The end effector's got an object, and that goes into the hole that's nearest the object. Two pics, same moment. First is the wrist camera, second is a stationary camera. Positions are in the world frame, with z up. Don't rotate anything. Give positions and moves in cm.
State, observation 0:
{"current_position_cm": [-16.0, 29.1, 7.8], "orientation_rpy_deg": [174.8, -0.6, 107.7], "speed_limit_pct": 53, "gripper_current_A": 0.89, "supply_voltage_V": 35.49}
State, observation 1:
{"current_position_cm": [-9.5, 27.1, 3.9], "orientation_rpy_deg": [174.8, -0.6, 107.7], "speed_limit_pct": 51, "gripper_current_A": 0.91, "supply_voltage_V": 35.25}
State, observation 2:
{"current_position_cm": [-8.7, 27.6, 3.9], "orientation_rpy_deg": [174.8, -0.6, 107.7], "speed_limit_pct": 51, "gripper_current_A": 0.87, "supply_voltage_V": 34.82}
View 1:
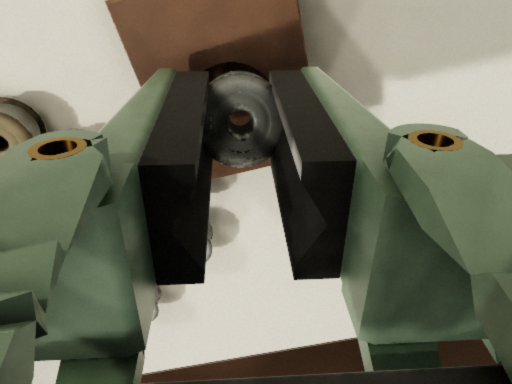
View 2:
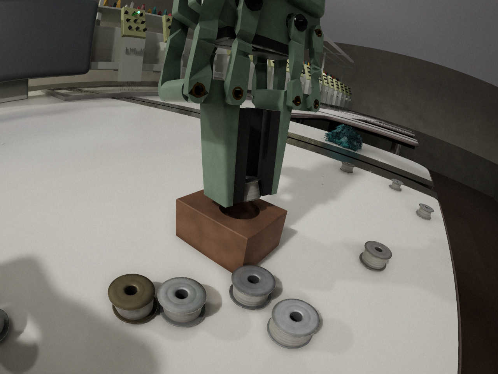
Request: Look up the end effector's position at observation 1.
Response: [-9.5, 27.1, 3.9]
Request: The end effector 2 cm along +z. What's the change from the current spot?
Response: [0.0, 0.0, 2.0]
